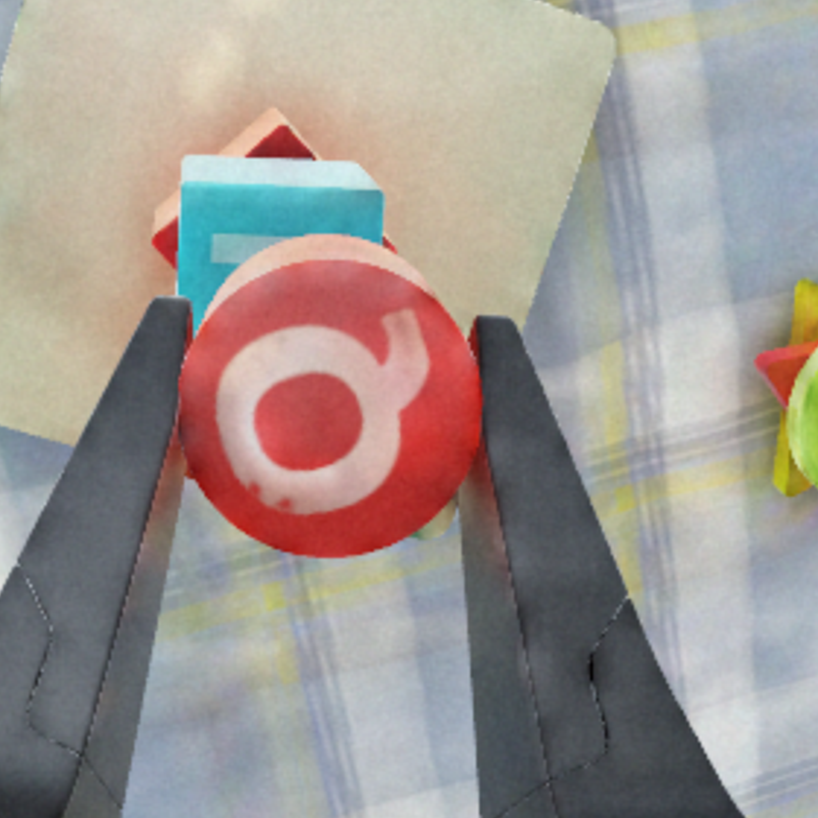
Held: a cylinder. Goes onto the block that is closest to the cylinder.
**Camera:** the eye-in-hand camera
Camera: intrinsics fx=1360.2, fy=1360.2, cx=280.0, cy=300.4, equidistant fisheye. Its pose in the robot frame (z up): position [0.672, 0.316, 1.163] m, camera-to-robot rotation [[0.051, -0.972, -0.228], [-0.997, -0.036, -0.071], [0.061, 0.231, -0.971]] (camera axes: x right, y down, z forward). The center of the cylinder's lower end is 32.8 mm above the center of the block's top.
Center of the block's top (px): [278, 287]
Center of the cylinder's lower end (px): [325, 361]
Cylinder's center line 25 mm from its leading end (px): [329, 406]
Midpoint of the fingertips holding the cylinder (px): [314, 325]
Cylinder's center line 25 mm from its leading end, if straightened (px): [348, 428]
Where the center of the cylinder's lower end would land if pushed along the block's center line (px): [304, 298]
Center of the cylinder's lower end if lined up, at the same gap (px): [295, 348]

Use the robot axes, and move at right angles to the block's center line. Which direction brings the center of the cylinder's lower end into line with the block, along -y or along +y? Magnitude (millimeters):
+y, 3.7 mm

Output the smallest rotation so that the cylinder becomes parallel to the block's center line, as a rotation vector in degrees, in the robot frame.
[5, -5, 0]

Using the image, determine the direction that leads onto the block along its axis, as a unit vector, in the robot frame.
[0.00, 0.00, -1.00]

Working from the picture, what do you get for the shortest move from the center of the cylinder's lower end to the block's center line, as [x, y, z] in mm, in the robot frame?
[1.4, 3.7, 0.0]

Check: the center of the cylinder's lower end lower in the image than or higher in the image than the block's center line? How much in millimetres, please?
Lower, 1.6 mm

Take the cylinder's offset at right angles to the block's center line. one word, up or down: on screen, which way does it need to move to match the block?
up

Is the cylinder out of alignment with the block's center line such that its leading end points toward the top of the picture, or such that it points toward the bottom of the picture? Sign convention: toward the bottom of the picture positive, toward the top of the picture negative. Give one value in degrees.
5

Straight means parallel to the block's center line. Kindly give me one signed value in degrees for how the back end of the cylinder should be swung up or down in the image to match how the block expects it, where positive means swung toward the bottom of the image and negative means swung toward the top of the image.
+5°
